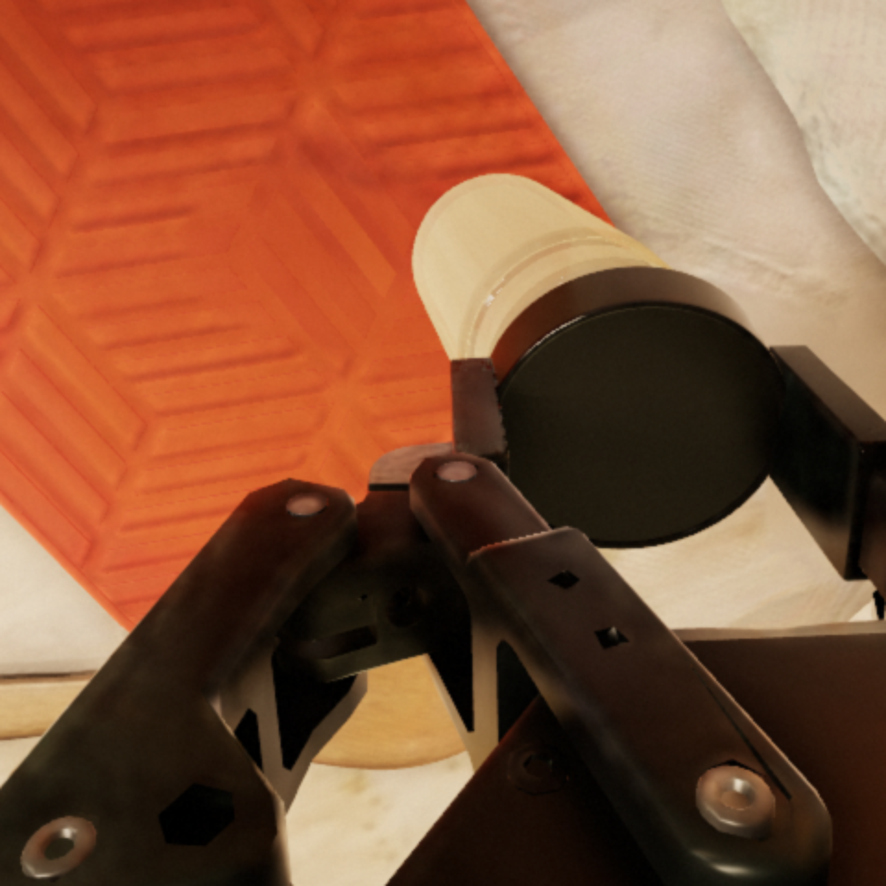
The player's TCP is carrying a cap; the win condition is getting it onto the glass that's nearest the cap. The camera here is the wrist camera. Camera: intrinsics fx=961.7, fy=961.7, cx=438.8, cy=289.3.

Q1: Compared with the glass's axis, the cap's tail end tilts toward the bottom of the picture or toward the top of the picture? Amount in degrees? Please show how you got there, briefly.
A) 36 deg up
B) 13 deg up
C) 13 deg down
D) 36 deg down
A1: Leading end at (623, 393)
10 mm back along its center line: (635, 427)
If it were straight, that would be at (643, 415)
The difference has a component of 13.1 px toward the bottom of the picture
At about 5.74 px/mm, that's 13.1 / 5.74 = 2.3 mm
Its tail end leans asin(2.3 / 10) = 13° that way, so its leading end points toward the top of the picture
So: C

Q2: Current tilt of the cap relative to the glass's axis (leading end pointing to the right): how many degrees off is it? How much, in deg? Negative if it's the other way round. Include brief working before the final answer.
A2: Leading end at (623, 393)
10 mm back along its center line: (635, 427)
If it were straight, that would be at (643, 415)
The difference has a component of 6.6 px to the left
At about 5.91 px/mm, that's 6.6 / 5.91 = 1.1 mm
Its tail end leans asin(1.1 / 10) = 6° that way, so its leading end points to the right
So: 6
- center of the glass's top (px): (605, 378)
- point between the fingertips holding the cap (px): (621, 399)
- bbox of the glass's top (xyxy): [482, 256, 723, 491]
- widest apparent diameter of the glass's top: 249 px
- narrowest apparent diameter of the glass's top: 225 px
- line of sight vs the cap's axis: 36 deg
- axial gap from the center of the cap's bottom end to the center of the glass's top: 7.6 mm
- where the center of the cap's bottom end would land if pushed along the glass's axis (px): (609, 379)
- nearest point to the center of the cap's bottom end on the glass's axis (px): (618, 392)
